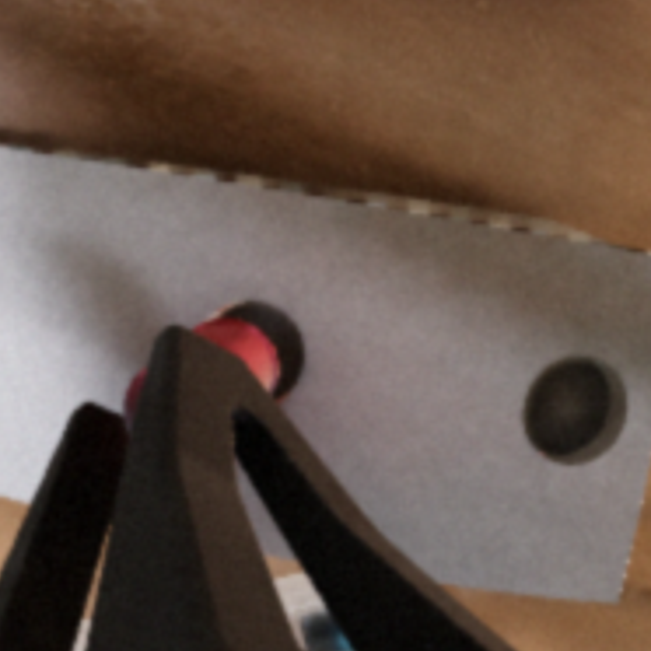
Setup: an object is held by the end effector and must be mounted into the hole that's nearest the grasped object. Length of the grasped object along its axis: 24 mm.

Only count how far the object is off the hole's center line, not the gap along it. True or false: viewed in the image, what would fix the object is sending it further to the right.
True
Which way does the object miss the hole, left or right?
left
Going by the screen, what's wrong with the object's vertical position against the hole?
It's low
